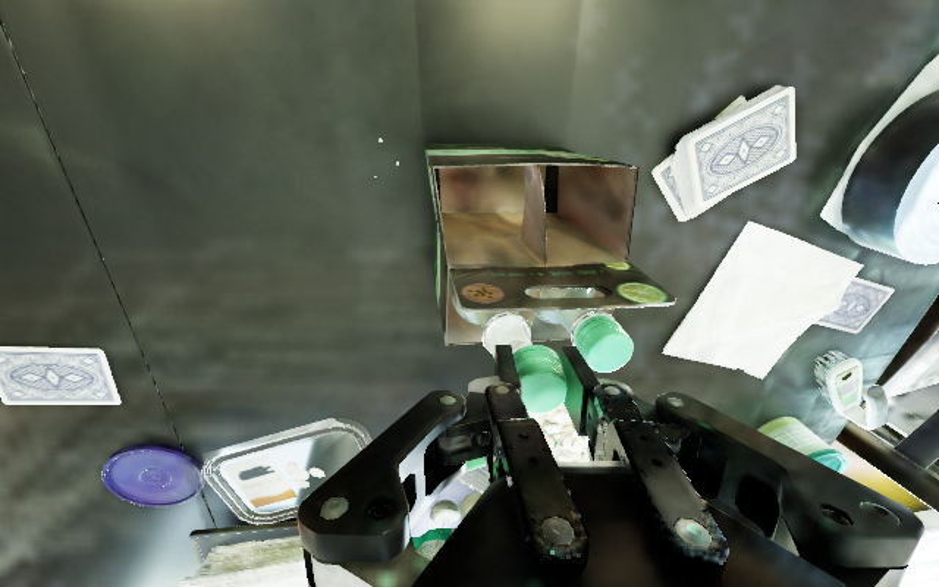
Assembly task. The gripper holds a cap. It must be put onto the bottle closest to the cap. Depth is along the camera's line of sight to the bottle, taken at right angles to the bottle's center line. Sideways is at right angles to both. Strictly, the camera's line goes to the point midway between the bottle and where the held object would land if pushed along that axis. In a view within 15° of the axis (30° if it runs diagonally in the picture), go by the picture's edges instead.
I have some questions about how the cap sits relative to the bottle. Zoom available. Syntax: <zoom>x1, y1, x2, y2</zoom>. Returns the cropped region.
<zoom>460, 310, 610, 460</zoom>
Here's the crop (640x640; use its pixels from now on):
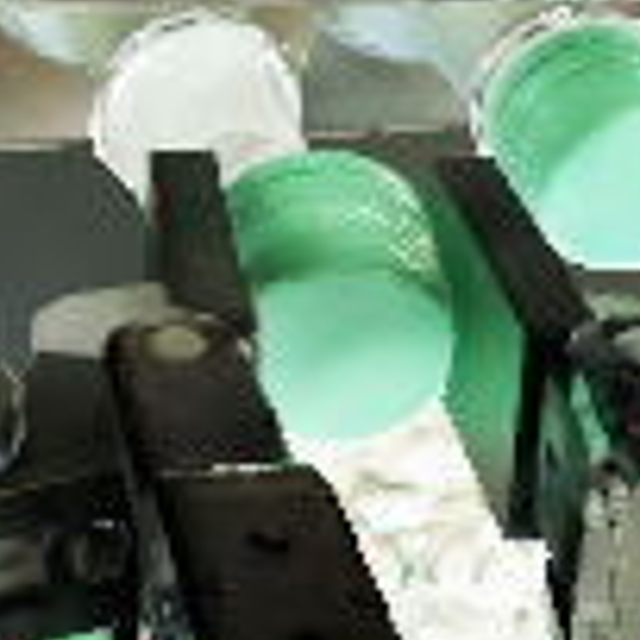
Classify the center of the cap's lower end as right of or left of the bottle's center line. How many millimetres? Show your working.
Leading end at (311, 240), bottle at (232, 192)
Gap along the axis ≈ 12.0 mm
Pushed straight on, it lands at (279, 175)
Its miss has a component of 49.9 px right
Scale that way ≈ 8.64 px/mm
Offset = 49.9 / 8.64 = 5.8 mm
=> right, 5.8 mm
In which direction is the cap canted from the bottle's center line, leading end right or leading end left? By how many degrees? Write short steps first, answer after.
Leading end at (311, 240)
10 mm back along its center line: (324, 304)
If it were straight, that would be at (341, 301)
The difference has a component of 15.8 px left
At about 9.65 px/mm, that's 15.8 / 9.65 = 1.6 mm
Its tail end leans asin(1.6 / 10) = 9° that way, so its leading end points right
=> right, 9 deg
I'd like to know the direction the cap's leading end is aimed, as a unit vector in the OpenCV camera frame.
[0.01, -0.49, 0.87]
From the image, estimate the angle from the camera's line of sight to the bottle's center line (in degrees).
40 deg
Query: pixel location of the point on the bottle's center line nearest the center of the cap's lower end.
(261, 258)
